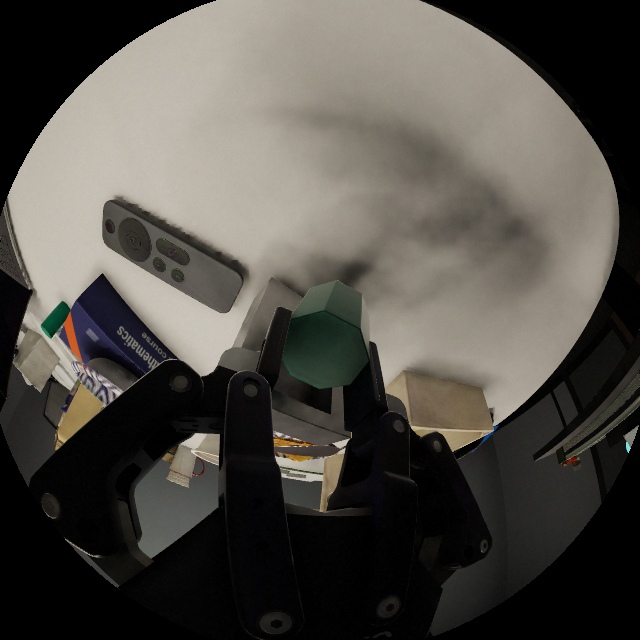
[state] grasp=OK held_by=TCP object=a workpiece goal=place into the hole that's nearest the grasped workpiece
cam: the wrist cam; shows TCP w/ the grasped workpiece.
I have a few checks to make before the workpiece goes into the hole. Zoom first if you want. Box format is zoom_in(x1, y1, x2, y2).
zoom_in(170, 240, 410, 480)
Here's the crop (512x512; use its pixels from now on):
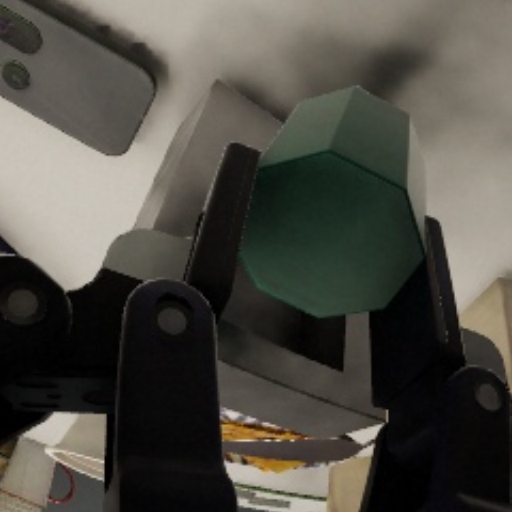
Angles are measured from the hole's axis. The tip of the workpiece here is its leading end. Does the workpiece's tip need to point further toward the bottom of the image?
No
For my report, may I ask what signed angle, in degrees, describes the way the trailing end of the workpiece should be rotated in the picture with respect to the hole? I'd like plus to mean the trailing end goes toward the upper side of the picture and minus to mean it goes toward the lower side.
-19°
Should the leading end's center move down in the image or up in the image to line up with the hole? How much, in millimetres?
Down, 4.7 mm
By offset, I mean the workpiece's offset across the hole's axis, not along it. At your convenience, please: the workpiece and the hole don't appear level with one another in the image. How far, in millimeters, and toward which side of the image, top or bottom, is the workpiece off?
Toward the top, 4.7 mm
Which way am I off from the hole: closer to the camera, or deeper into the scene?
Closer to the camera.
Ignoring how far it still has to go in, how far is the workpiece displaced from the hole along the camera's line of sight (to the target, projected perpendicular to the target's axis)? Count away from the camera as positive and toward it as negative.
-3.7 mm
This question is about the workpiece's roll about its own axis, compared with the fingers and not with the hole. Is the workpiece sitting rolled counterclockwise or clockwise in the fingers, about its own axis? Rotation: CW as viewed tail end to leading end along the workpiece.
Clockwise
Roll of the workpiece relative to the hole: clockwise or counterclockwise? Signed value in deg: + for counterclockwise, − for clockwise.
-14
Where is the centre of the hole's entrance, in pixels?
(294, 281)
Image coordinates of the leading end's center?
(306, 251)
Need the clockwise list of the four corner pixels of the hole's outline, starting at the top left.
(249, 192), (350, 252), (343, 373), (218, 318)
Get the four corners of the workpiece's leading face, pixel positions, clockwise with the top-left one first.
(293, 194), (351, 224), (323, 322), (248, 285)
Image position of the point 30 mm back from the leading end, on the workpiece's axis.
(362, 155)
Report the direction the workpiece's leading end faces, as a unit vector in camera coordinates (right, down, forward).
[-0.41, 0.77, 0.49]
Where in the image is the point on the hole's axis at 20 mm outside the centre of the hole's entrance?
(344, 248)
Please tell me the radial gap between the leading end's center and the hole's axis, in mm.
6.0 mm
